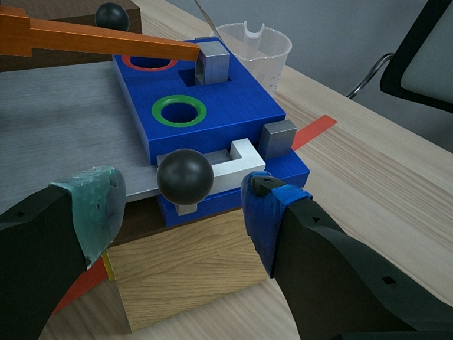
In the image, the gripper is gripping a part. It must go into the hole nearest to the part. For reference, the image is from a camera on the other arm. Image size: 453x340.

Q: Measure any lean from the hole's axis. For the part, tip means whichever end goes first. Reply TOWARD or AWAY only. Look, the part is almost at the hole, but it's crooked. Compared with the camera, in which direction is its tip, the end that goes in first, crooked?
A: AWAY

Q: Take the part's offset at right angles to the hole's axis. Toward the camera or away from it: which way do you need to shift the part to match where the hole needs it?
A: Away

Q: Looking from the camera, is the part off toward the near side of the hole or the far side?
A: Near side

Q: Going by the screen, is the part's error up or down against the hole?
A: The error is up on the screen.

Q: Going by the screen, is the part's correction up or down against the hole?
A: The correction is down on the screen.

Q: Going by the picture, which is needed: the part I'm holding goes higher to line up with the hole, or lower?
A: lower

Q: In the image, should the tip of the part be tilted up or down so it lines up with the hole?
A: up

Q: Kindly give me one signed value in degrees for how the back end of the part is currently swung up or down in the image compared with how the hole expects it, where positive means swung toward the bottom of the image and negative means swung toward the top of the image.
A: -9°
